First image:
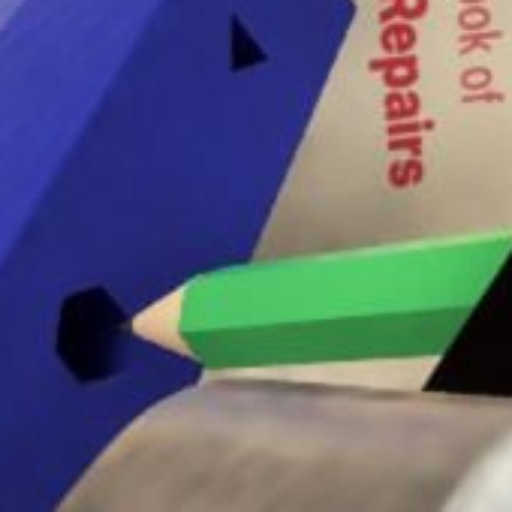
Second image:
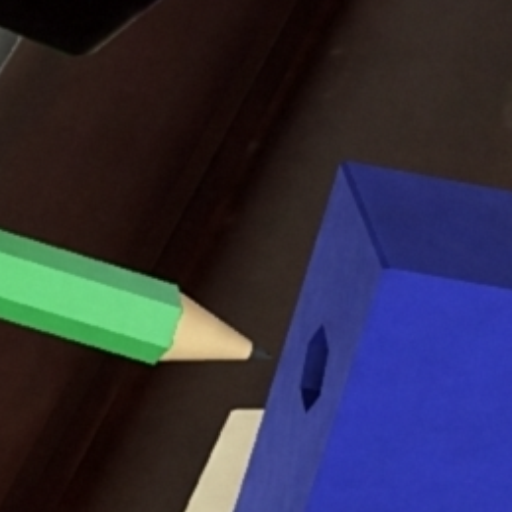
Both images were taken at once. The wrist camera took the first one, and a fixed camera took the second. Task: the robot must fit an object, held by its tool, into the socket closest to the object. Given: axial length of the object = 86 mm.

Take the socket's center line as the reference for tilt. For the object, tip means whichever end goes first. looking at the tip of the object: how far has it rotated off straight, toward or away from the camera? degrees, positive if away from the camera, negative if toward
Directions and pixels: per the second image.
+6°
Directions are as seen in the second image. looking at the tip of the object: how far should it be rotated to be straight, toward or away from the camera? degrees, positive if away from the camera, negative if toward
-6°
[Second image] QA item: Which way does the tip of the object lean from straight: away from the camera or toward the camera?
The tip leans 6° away from the camera.
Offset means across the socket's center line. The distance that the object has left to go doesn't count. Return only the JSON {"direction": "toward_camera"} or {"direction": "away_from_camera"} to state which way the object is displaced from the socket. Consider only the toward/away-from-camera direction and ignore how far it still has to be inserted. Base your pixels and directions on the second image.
{"direction": "toward_camera"}
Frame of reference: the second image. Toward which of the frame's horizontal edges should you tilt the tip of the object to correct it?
Toward the top edge
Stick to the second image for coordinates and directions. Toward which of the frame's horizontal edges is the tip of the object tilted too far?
Toward the bottom edge
